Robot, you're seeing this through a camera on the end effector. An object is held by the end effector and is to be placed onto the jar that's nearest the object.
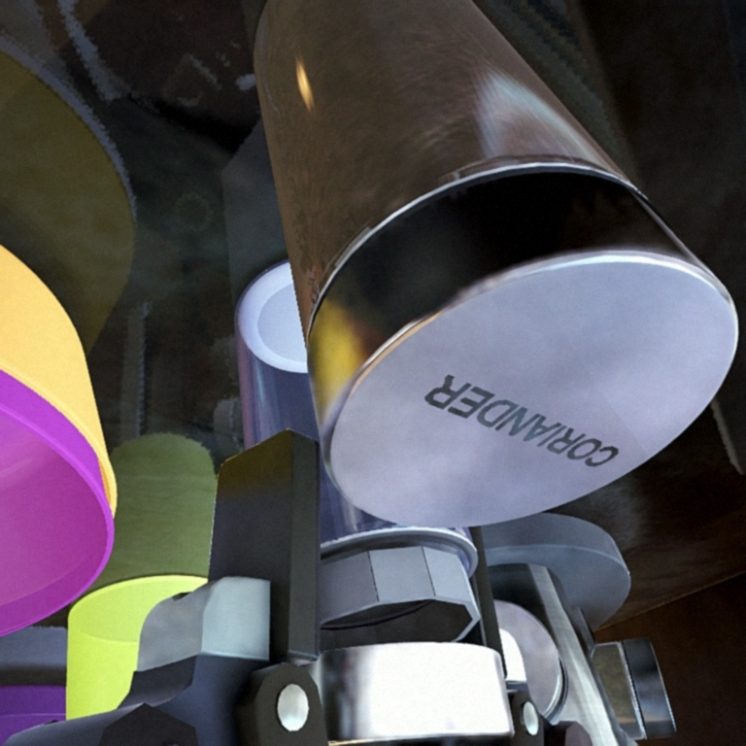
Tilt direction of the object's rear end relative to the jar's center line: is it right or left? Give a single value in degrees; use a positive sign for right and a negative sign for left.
-7
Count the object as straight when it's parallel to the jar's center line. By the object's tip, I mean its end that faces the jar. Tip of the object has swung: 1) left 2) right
2
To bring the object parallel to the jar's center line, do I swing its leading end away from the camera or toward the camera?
away
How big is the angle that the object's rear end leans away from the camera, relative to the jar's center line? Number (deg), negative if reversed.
+6
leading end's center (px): (378, 670)
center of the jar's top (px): (381, 640)
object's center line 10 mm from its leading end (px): (383, 734)
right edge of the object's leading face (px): (499, 658)
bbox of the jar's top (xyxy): [279, 596, 480, 676]
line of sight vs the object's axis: 81°
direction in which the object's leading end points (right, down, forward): [-0.08, -0.82, 0.57]
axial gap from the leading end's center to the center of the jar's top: 4.7 mm
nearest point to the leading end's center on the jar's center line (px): (387, 667)
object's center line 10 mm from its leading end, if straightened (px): (390, 732)
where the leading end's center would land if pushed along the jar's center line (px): (372, 643)
